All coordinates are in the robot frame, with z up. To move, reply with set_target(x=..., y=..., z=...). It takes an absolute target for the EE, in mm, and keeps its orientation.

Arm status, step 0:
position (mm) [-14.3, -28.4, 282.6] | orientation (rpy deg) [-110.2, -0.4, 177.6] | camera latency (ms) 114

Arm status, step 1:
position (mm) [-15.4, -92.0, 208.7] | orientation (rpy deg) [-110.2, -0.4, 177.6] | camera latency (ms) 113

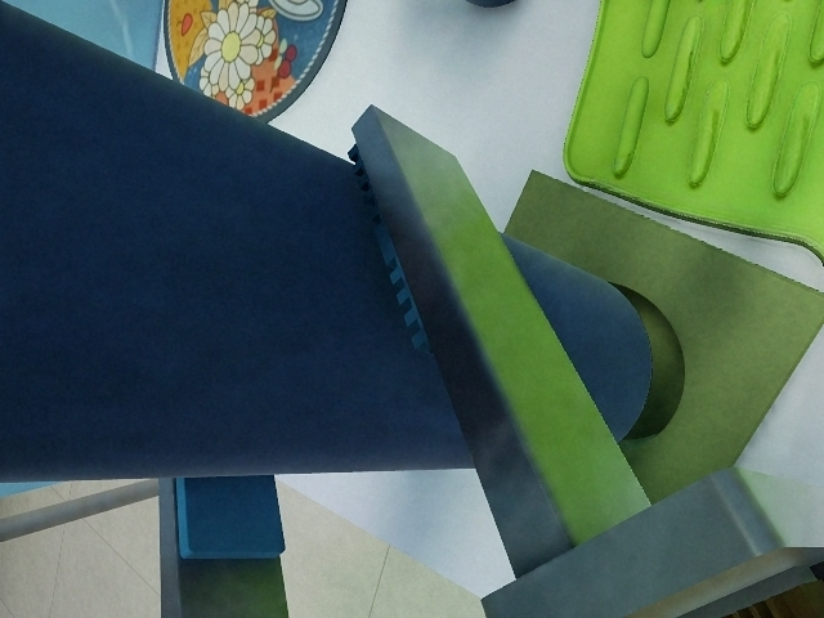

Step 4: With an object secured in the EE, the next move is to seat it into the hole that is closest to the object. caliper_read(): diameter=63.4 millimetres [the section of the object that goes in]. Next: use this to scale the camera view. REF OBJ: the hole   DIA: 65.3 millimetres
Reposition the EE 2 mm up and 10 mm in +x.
set_target(x=-5.4, y=-92.0, z=210.7)
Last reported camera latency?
113 ms
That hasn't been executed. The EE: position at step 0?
[-14.3, -28.4, 282.6]
